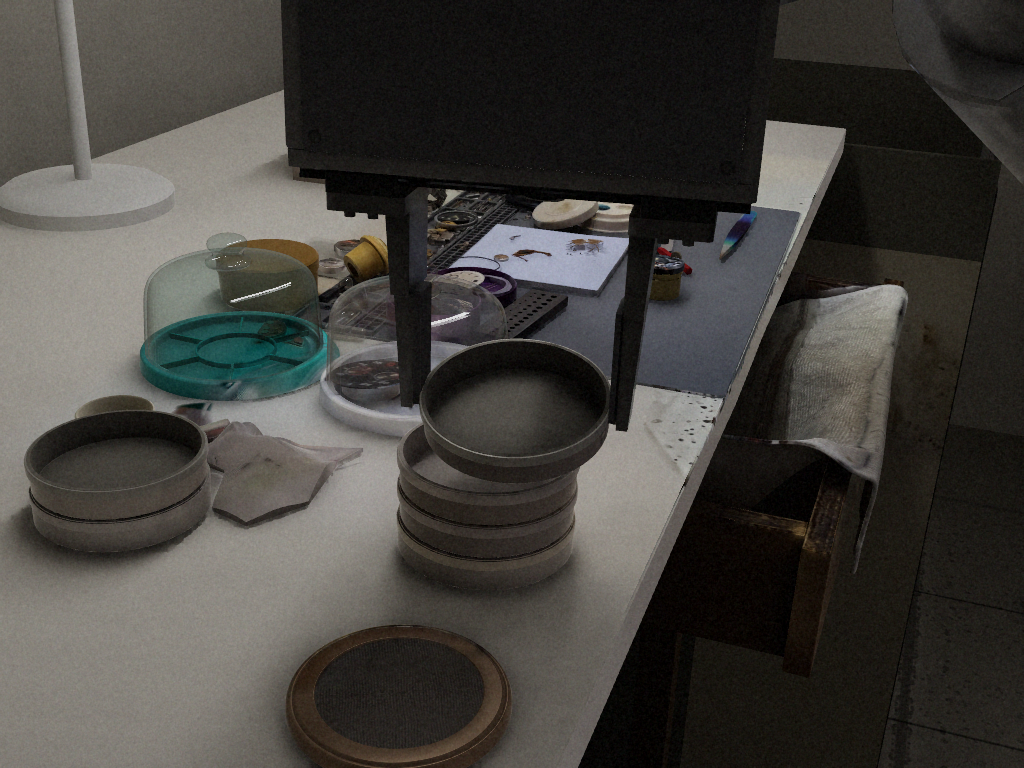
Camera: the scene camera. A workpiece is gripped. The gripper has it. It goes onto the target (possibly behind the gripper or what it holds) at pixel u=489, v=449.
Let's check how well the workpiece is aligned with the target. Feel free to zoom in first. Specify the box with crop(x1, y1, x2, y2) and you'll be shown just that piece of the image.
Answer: crop(270, 190, 740, 660)
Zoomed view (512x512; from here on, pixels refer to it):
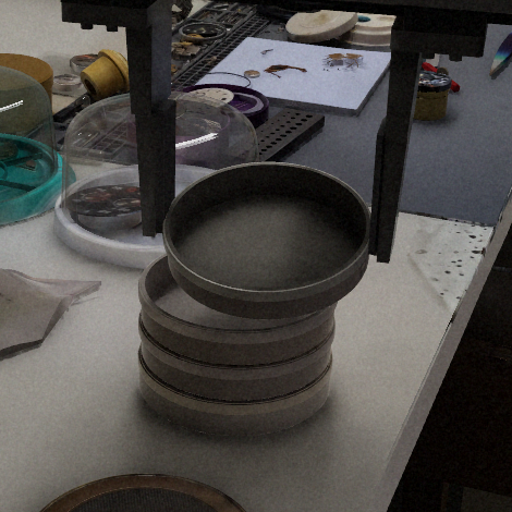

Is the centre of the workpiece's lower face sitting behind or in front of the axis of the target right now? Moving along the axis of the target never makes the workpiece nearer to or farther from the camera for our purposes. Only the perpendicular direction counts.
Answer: In front

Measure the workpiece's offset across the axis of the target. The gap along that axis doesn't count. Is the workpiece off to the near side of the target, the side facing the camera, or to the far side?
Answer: near

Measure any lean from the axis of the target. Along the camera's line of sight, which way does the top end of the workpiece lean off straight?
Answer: Toward the camera

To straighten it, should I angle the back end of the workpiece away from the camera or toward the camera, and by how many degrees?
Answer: Away from the camera, 13 degrees

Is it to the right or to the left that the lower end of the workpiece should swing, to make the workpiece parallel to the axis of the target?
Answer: Left

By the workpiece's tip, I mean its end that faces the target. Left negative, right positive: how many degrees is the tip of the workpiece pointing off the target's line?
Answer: 3°

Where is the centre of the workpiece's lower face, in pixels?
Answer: (268, 253)

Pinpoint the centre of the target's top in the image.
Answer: (238, 282)

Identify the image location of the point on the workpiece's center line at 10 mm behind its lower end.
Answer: (267, 229)

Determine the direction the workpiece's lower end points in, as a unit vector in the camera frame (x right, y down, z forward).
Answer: [0.02, 0.79, 0.61]

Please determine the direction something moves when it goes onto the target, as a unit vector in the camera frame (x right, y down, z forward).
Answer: [-0.03, 0.91, 0.42]

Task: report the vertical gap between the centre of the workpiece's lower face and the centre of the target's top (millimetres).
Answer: 16.5 mm

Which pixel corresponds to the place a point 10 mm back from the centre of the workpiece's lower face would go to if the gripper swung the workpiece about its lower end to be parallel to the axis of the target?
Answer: (269, 226)

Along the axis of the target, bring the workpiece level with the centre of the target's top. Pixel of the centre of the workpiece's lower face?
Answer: (266, 297)
